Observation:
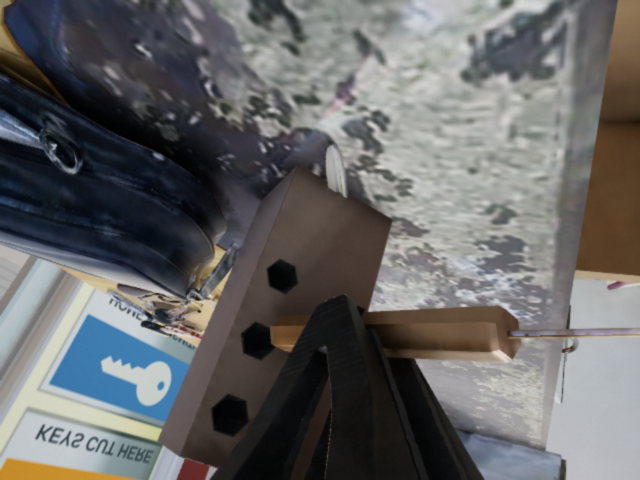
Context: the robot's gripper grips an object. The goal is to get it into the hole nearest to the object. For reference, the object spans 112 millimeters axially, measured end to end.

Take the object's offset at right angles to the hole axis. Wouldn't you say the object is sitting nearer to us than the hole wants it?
No
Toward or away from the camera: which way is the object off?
Away from the camera
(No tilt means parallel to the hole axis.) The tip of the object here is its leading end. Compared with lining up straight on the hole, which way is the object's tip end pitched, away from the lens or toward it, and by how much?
Toward the lens, 10°
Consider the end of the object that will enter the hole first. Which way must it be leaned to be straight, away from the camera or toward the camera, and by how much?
Away from the camera, 10°
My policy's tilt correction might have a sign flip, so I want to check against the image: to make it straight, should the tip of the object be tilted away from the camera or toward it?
The tip should be tilted away from the camera.
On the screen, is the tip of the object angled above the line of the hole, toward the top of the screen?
Yes
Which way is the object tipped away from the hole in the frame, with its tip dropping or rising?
rising
